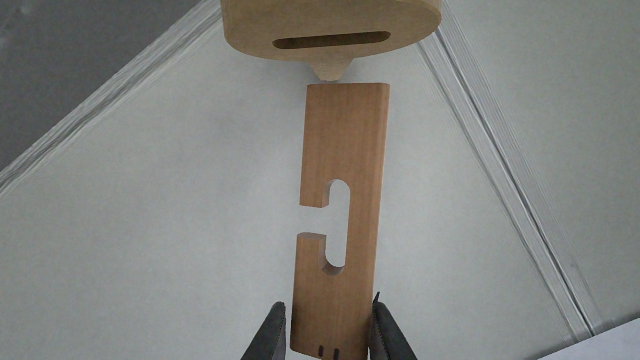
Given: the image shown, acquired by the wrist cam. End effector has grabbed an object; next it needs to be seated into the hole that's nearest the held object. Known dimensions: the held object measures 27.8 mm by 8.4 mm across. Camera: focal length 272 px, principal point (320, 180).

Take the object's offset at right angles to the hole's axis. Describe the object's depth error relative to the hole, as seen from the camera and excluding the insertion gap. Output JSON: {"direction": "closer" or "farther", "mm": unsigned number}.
{"direction": "farther", "mm": 18.1}

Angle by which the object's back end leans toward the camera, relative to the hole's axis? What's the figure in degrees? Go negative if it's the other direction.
10

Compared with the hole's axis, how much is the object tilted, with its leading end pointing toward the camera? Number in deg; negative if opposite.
-10

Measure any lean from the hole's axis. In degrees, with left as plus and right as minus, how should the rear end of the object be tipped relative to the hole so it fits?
-7°

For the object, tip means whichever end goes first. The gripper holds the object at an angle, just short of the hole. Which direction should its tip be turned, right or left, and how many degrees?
Left, 7 degrees

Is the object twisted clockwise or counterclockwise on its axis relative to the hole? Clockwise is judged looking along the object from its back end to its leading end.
counterclockwise

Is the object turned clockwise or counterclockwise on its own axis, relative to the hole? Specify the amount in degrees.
counterclockwise, 16°

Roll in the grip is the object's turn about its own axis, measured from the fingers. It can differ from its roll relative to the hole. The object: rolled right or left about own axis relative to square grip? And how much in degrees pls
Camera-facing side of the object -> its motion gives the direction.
left, 16°

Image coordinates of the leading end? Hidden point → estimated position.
(347, 87)

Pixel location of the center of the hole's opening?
(330, 40)

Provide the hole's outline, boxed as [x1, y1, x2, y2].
[272, 31, 390, 49]

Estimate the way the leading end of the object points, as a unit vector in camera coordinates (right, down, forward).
[0.07, -1.00, -0.06]

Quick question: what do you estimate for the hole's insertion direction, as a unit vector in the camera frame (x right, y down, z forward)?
[-0.06, -0.97, -0.23]

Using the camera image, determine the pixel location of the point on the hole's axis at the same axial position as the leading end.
(332, 81)

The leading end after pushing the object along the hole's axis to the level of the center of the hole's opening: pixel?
(346, 54)

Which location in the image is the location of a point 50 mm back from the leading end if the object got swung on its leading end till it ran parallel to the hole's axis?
(352, 227)
